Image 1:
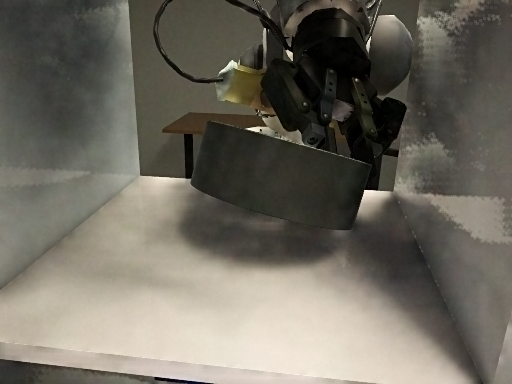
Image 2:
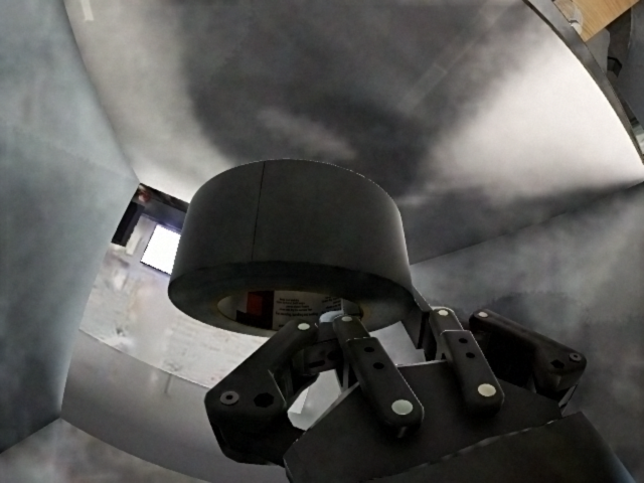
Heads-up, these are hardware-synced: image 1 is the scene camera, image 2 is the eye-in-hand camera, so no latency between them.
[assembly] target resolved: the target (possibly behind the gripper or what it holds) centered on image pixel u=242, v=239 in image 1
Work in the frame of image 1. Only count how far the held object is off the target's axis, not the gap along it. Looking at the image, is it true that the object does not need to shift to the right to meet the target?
Yes
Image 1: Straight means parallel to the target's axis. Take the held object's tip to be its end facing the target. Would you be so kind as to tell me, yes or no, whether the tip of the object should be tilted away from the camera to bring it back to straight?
Yes
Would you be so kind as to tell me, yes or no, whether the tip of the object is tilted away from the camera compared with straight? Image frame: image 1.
No
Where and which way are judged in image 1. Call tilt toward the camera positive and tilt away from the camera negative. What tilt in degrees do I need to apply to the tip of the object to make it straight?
-14°
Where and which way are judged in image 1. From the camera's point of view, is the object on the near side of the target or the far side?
The near side.
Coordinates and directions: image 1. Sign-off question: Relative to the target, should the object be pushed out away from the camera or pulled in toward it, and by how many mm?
Out away from the camera, 11 mm
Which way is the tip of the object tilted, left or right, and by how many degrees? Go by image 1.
Left, 14 degrees
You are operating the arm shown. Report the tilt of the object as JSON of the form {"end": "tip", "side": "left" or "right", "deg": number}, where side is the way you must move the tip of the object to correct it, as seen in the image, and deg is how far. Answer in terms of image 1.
{"end": "tip", "side": "right", "deg": 14}
